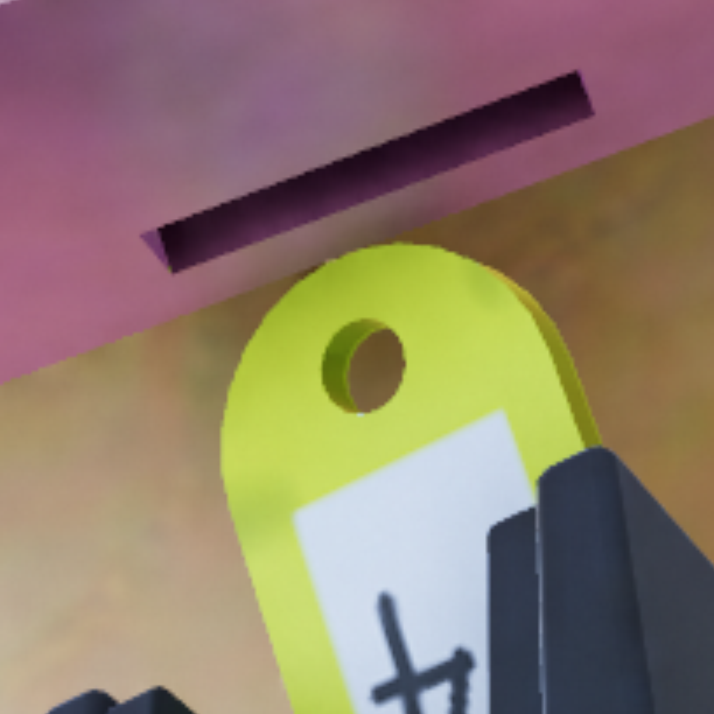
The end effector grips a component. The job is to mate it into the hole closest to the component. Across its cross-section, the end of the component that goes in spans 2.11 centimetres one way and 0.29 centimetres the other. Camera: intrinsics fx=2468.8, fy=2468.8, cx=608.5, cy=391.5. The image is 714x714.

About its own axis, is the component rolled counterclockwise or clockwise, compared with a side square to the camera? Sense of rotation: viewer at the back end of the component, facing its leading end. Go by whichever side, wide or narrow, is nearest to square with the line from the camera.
Counterclockwise
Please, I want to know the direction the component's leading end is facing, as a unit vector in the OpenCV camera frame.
[-0.33, -0.90, 0.29]
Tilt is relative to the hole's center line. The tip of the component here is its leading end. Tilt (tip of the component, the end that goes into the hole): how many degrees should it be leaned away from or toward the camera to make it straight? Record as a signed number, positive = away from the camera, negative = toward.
2°
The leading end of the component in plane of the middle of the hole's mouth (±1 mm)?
Yes
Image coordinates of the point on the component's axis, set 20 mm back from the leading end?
(452, 595)
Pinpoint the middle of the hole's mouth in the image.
(371, 174)
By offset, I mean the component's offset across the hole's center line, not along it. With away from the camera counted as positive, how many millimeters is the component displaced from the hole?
10.3 mm
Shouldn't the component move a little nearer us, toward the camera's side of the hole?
Yes
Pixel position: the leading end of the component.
(341, 267)
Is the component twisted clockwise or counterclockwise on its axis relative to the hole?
Counterclockwise
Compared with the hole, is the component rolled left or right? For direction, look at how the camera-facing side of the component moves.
Left
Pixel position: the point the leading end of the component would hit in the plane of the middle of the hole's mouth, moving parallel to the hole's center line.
(340, 266)
